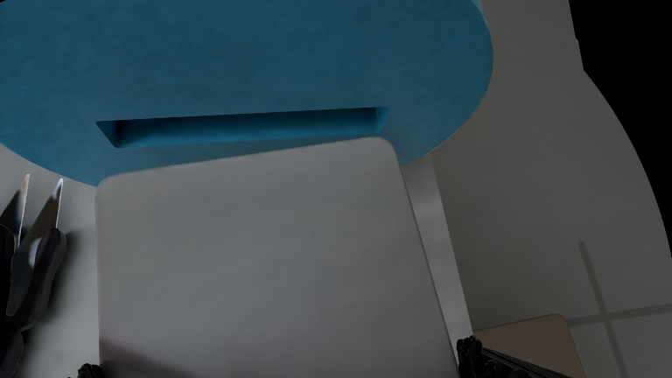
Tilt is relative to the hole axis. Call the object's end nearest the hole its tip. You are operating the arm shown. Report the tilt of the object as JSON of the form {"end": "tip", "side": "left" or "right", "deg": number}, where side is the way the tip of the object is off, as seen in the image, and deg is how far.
{"end": "tip", "side": "left", "deg": 5}
